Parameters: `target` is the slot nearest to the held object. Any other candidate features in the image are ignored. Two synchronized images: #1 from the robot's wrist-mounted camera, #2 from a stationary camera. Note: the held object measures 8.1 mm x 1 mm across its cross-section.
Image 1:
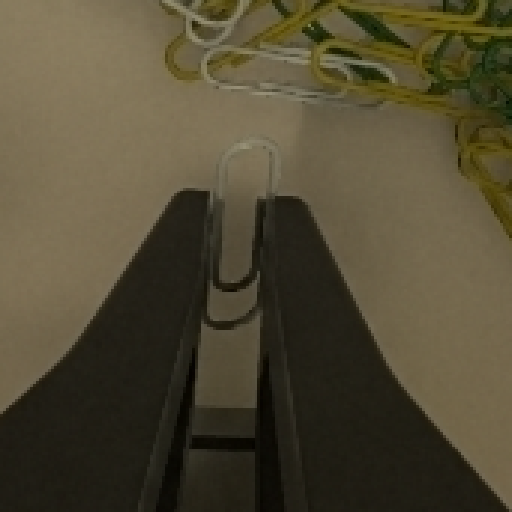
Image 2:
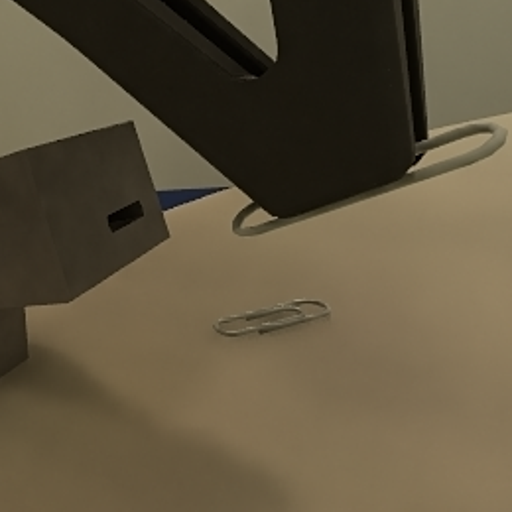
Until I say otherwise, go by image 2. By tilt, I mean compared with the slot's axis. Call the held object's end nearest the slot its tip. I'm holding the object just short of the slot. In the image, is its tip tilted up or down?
Down

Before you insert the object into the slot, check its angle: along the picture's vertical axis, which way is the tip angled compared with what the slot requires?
Down
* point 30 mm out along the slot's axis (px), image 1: (230, 250)

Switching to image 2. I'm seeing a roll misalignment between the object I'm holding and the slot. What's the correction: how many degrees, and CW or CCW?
18° CW

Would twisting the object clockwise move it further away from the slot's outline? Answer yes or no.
No
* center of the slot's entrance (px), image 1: (216, 443)

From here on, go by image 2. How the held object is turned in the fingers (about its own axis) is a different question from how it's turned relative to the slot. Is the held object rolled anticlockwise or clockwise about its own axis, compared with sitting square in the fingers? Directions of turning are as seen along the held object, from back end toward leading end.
anticlockwise
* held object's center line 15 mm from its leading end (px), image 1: (237, 239)
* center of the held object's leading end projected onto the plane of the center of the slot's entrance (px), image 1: (223, 422)
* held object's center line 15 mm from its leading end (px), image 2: (351, 182)
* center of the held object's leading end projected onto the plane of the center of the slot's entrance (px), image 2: (130, 241)
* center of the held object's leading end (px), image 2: (232, 225)
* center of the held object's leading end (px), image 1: (230, 328)
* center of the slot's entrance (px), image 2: (126, 215)
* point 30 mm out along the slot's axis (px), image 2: (343, 172)
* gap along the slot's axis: 15.8 mm

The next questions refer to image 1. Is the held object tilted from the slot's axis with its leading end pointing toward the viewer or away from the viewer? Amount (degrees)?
10° away

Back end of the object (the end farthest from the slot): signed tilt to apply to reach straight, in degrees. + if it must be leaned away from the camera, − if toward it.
10°
